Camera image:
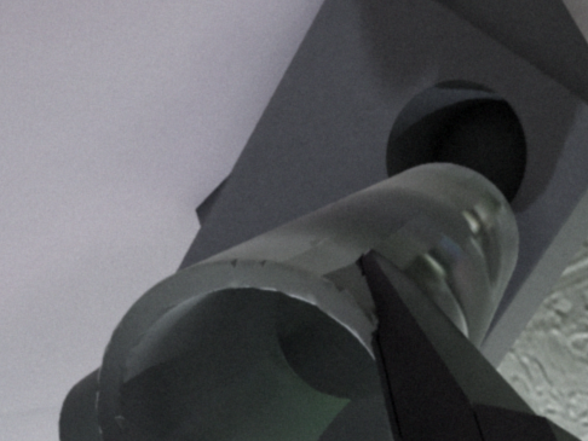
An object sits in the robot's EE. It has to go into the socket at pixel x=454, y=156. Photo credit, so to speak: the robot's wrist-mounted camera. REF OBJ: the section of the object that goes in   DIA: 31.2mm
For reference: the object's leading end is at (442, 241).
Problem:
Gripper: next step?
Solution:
Swing the object's back end 8° toward the top of the picture and 13° away from the viewer, pivoting on its leading end. Move the object 18 mm toward the top of the picture and 7 mm away from the viewer. Then guide it straight in.
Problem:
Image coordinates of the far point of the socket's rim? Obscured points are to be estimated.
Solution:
(386, 146)
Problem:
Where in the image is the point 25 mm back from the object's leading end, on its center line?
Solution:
(419, 263)
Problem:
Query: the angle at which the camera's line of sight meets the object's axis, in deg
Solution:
13
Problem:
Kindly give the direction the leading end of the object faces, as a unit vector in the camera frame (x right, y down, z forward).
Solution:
[0.12, -0.29, 0.95]
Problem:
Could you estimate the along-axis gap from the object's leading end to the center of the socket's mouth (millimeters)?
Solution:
18
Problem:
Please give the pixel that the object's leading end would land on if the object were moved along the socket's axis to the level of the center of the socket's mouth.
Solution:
(471, 242)
